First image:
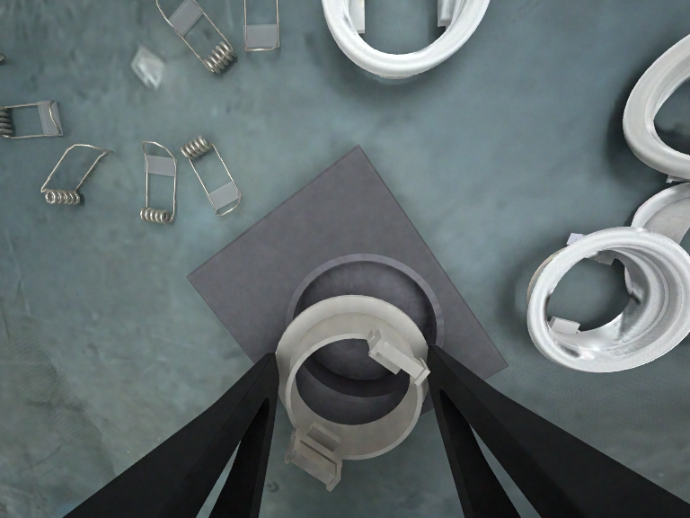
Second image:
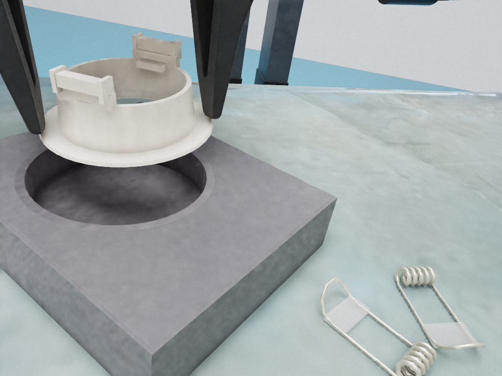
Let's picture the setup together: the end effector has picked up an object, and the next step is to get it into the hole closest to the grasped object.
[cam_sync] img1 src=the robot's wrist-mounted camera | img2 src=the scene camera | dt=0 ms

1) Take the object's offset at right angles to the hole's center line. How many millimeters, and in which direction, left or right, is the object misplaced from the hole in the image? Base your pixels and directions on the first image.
3.6 mm, left

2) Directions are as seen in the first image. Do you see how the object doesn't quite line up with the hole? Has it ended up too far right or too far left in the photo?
It's ended up too far left.

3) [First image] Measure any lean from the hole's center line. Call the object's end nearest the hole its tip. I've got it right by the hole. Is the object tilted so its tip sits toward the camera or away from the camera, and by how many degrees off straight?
Tip away from the camera, 2°

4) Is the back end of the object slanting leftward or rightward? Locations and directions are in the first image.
It slants rightward.

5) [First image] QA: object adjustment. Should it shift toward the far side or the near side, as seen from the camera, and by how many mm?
Near side, 9.8 mm

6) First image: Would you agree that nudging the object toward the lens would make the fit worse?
No
